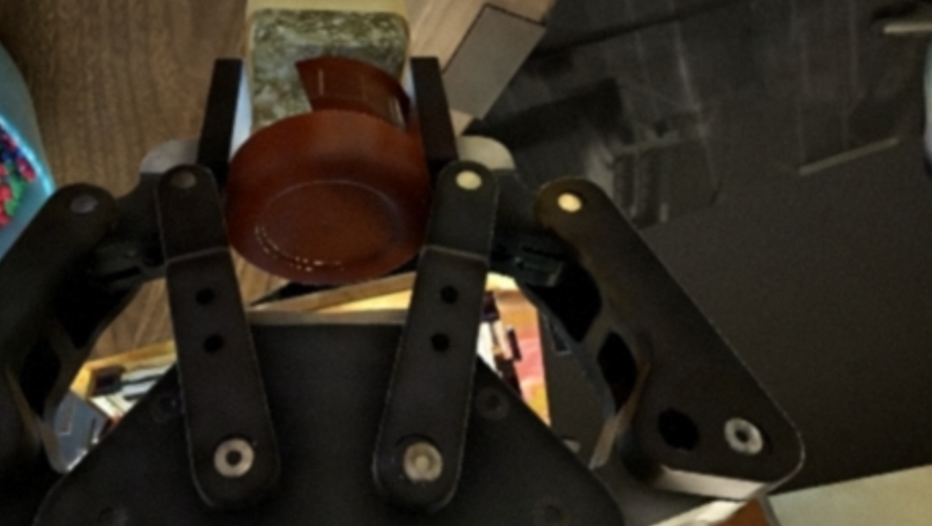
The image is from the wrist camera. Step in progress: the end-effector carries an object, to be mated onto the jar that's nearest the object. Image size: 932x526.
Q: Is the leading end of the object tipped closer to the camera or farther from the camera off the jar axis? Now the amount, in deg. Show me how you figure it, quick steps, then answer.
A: If it were straight, the object would be seen about 45° from end-on
It's seen about 48° from end-on
Its back end leans 48 - 45 = 3° farther from the camera, so its leading end points closer to the camera
Final answer: closer, 3 deg

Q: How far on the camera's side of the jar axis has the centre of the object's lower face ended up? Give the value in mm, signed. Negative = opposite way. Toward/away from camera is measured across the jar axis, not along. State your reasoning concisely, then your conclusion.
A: Leading end at (328, 184), jar at (328, 156)
Gap along the axis ≈ 14.0 mm
Pushed straight on, it lands at (327, 142)
Its miss has a component of 13.9 px closer to the camera
Scale that way ≈ 3.12 px/mm
Offset = 13.9 / 3.12 = 4.5 mm
Final answer: 4.5
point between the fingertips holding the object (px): (327, 83)
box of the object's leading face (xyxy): [226, 109, 429, 245]
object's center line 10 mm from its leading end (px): (328, 220)
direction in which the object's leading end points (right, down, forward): [-0.01, -0.74, 0.67]
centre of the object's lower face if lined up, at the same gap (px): (329, 198)
